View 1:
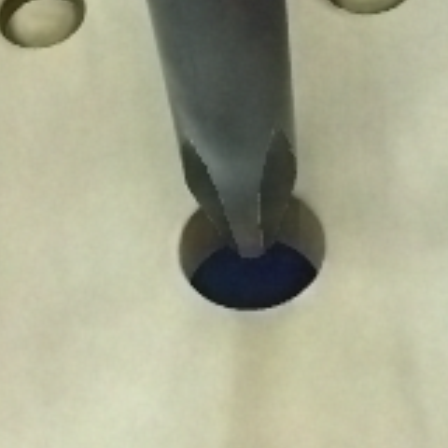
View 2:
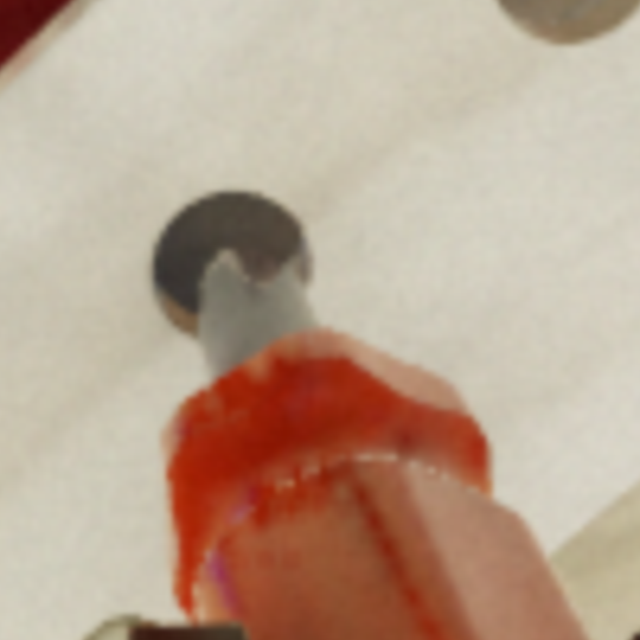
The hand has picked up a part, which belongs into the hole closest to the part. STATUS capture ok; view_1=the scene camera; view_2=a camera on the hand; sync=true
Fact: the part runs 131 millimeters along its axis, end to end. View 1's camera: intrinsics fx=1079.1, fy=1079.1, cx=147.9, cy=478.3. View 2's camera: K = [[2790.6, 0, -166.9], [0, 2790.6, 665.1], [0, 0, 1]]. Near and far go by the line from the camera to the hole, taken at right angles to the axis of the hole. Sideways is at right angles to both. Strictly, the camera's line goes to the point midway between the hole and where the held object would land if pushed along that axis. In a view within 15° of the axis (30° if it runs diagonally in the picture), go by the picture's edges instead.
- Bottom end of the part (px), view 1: (252, 242)
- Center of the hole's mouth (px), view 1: (251, 246)
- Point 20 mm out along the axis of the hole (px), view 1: (244, 108)
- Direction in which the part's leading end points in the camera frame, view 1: [0.17, 0.39, 0.91]
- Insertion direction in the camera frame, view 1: [0.12, 0.38, 0.92]
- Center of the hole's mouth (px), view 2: (231, 269)
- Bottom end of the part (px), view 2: (234, 269)
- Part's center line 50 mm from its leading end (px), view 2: (309, 470)
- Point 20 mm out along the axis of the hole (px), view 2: (251, 330)
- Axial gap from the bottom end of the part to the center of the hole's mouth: 1.1 mm
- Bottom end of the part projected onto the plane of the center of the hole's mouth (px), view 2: (233, 266)
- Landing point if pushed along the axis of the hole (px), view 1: (252, 248)
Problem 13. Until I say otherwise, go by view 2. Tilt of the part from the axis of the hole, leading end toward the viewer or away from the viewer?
Toward
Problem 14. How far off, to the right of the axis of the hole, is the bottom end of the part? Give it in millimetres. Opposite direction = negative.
0.2
